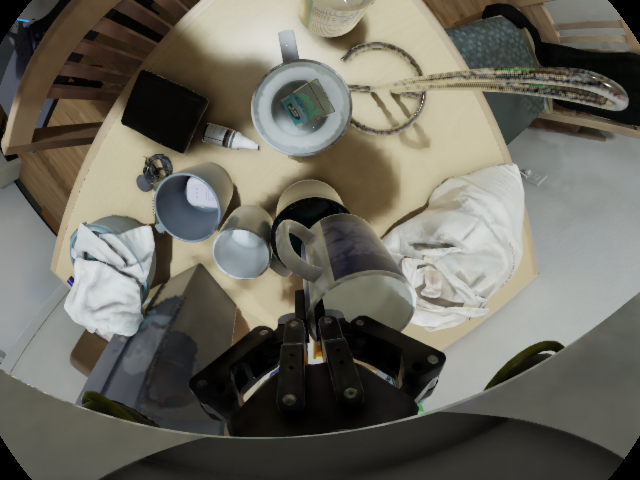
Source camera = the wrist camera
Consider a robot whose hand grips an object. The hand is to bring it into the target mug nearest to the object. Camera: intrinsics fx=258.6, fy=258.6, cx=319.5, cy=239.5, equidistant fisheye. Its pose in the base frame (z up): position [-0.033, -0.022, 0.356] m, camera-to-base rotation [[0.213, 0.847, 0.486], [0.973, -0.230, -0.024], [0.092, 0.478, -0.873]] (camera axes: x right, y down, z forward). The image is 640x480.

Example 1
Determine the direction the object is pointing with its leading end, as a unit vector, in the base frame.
[0.01, -0.02, -1.00]
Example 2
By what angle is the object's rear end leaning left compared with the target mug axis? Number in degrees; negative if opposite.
-1
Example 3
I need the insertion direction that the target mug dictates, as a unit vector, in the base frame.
[0.00, 0.00, -1.00]
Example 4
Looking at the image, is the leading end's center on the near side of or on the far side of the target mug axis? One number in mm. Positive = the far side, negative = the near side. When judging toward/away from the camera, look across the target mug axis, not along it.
-13
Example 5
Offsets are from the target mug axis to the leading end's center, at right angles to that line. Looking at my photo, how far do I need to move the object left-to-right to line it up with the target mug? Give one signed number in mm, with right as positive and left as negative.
-24 mm
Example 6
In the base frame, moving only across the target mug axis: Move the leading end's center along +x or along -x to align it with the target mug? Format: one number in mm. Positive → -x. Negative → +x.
-13
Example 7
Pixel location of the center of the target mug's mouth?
[314, 239]
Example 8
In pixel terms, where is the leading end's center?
[339, 249]
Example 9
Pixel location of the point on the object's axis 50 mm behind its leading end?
[350, 280]
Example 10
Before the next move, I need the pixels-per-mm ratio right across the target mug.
0.9
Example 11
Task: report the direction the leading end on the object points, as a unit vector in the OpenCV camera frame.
[-0.11, -0.47, 0.88]
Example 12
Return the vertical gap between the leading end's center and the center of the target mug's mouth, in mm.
53 mm
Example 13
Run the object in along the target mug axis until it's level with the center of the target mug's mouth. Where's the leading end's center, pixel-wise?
[332, 225]
